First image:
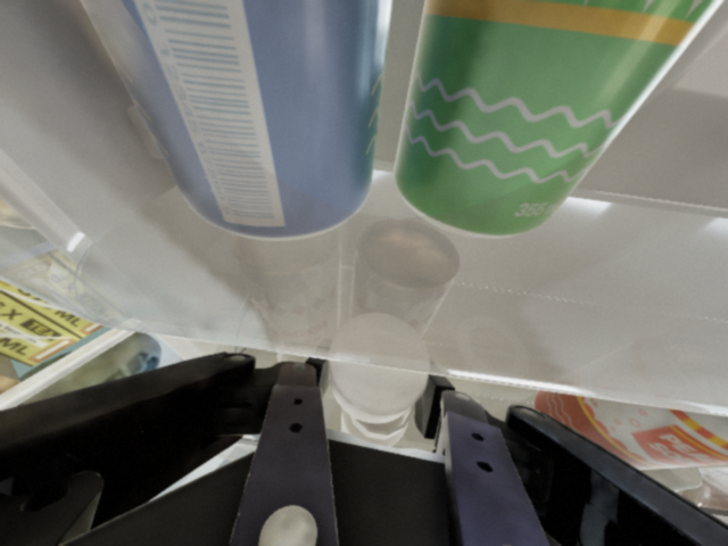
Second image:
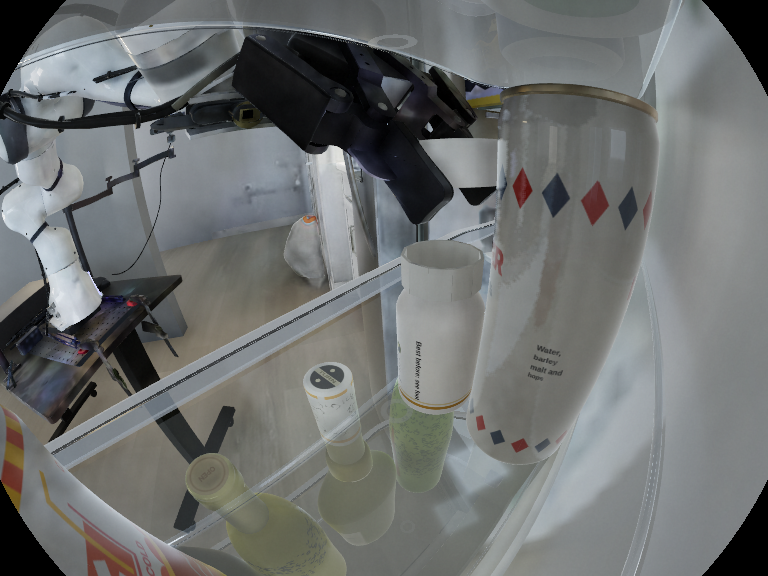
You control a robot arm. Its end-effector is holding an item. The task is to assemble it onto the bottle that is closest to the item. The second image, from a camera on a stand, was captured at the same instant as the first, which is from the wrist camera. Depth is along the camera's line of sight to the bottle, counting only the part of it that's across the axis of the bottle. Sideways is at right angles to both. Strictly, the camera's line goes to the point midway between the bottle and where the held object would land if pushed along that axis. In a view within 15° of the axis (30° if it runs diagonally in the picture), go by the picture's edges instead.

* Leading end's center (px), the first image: [374, 370]
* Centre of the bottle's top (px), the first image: [381, 395]
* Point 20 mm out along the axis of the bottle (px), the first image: [387, 384]
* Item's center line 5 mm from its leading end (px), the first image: [375, 366]
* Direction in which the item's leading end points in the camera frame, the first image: [-0.09, 0.63, 0.77]
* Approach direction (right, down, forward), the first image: [-0.10, 0.68, 0.73]
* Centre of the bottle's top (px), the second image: [442, 252]
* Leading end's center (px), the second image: [456, 182]
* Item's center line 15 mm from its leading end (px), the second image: [454, 148]
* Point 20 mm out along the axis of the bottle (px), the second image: [443, 209]
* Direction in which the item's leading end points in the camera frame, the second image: [0.09, 0.90, 0.43]
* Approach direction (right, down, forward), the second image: [0.05, 0.88, 0.47]
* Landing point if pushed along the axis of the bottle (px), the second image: [454, 248]
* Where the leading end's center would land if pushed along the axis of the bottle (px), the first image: [367, 390]
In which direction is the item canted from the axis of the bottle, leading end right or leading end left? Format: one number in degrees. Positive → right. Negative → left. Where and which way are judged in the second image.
3
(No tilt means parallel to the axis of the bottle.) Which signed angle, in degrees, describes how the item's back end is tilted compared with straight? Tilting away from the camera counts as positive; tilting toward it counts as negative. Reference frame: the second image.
+2°
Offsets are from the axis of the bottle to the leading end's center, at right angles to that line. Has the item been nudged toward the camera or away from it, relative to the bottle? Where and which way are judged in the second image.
Away from it
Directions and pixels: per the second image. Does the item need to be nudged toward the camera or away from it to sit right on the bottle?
Toward it
